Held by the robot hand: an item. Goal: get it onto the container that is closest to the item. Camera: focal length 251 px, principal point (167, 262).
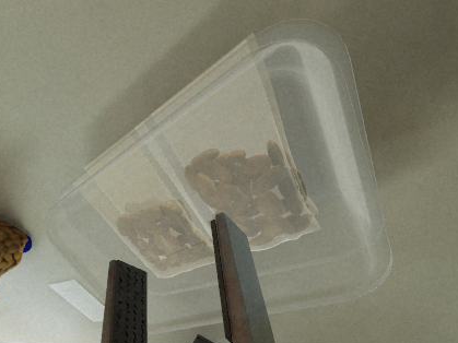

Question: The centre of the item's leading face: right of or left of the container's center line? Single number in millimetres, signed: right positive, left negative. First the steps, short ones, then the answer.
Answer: Leading end at (185, 247), container at (192, 223)
Gap along the axis ≈ 15.7 mm
Pushed straight on, it lands at (190, 229)
Its miss has a component of 0.4 px left
Scale that way ≈ 1.67 px/mm
Offset = 0.4 / 1.67 = 0.2 mm
=> -0.2
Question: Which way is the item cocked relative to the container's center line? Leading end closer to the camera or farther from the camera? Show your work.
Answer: Leading end at (185, 247)
10 mm back along its center line: (180, 257)
If it were straight, that would be at (181, 260)
The difference has a component of 2.1 px closer to the camera
At about 1.19 px/mm, that's 2.1 / 1.19 = 1.8 mm
Its back end leans asin(1.8 / 10) = 10° that way, so its leading end points farther from the camera
=> farther
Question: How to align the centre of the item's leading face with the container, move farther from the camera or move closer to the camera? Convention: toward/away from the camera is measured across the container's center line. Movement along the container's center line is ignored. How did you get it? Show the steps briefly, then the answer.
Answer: Leading end at (185, 247), container at (192, 223)
Gap along the axis ≈ 15.7 mm
Pushed straight on, it lands at (190, 229)
Its miss has a component of 6.0 px farther from the camera
Scale that way ≈ 1.25 px/mm
Offset = 6.0 / 1.25 = 4.8 mm
=> closer
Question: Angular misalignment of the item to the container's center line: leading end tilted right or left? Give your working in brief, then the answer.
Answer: Leading end at (185, 247)
10 mm back along its center line: (180, 257)
If it were straight, that would be at (181, 260)
The difference has a component of 1.5 px left
At about 1.84 px/mm, that's 1.5 / 1.84 = 0.8 mm
Its back end leans asin(0.8 / 10) = 5° that way, so its leading end points right
=> right
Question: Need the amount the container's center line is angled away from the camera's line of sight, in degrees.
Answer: 42°
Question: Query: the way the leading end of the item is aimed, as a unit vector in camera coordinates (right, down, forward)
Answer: [0.31, -0.60, 0.74]
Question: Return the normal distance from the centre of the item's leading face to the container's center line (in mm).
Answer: 4.8 mm
